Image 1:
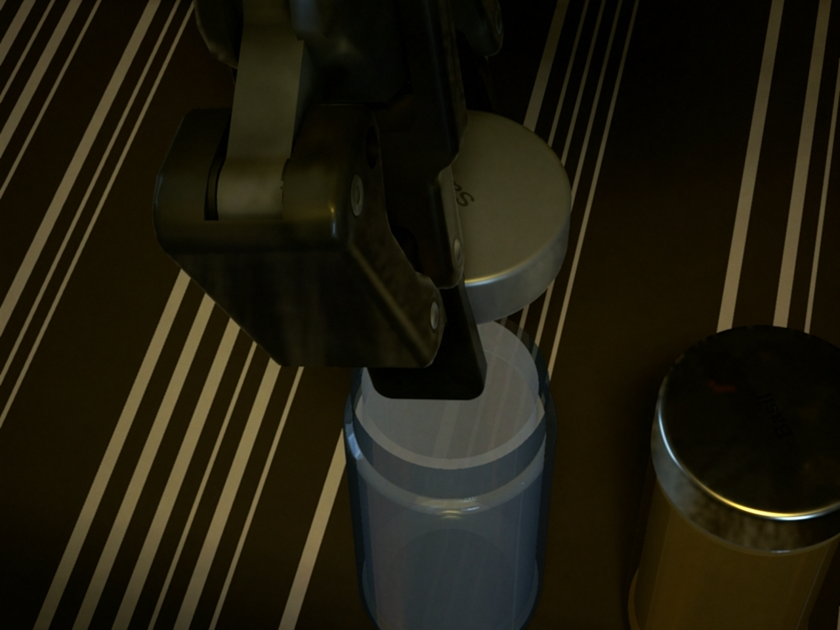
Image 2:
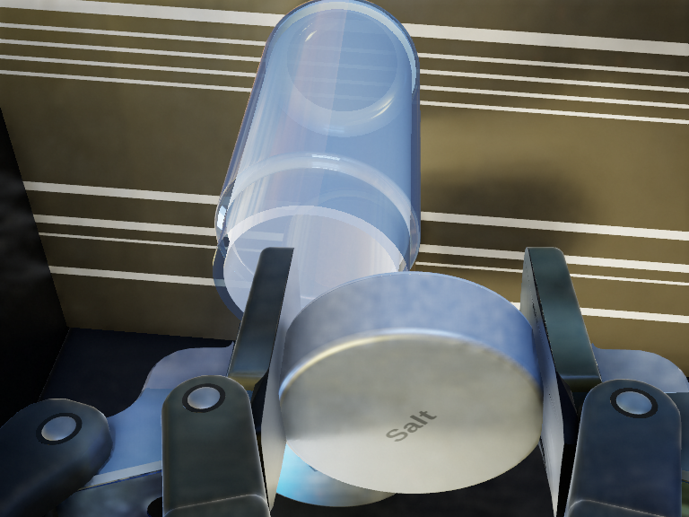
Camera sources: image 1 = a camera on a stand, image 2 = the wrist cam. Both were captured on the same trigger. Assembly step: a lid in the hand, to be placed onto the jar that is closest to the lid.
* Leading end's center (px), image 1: [451, 235]
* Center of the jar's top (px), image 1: [449, 414]
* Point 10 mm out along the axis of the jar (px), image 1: [449, 387]
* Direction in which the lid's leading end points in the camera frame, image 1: [0.01, 0.60, 0.80]
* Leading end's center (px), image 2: [408, 361]
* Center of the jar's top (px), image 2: [315, 243]
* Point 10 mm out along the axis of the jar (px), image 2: [311, 277]
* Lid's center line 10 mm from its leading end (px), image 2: [409, 409]
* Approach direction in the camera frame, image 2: [0.07, -0.68, 0.73]
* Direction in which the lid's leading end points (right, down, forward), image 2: [0.05, -0.68, 0.73]
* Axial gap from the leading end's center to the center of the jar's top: 33 mm
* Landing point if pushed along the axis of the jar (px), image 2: [410, 236]
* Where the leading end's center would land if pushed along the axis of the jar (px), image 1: [452, 334]
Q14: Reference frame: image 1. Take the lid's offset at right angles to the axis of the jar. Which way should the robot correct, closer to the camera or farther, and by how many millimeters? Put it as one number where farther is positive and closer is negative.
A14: -20 mm
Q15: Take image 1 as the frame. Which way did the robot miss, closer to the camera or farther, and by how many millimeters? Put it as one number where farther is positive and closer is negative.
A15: +20 mm
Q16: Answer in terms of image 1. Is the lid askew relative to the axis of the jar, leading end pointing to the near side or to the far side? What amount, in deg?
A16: 1 deg to the near side
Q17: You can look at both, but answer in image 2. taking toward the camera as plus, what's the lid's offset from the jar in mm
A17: +4 mm
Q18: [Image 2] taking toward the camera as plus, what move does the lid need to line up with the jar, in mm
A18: -4 mm
